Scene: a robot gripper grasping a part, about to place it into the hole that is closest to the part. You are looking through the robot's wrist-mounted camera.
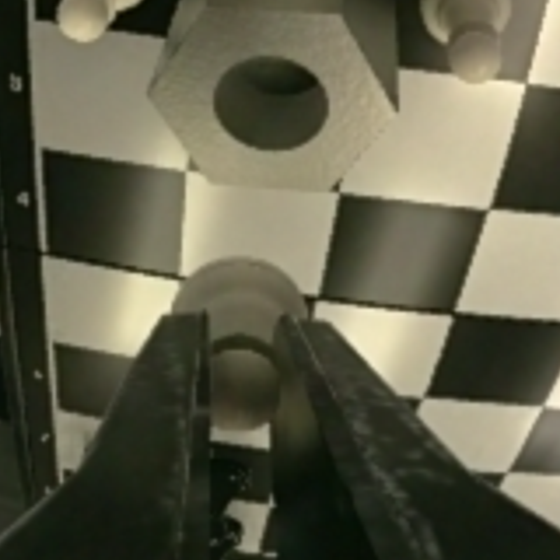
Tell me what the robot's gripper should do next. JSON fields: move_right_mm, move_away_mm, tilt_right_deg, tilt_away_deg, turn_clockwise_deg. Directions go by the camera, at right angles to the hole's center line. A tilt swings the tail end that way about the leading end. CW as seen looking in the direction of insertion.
{"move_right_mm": -0.8, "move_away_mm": -4.8, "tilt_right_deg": -4, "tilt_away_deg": 28, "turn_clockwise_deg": 0}
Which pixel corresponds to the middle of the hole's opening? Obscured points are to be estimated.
(270, 105)
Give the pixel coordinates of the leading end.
(238, 318)
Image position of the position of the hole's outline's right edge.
(328, 114)
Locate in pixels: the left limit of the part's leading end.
(171, 307)
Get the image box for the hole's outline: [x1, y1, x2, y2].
[212, 55, 329, 151]
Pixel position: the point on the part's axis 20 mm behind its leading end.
(238, 390)
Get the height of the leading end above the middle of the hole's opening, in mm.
36.6 mm
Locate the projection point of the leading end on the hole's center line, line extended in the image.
(237, 290)
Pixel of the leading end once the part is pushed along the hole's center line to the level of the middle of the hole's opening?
(271, 132)
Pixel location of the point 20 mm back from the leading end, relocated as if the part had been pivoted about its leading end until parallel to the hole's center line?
(211, 458)
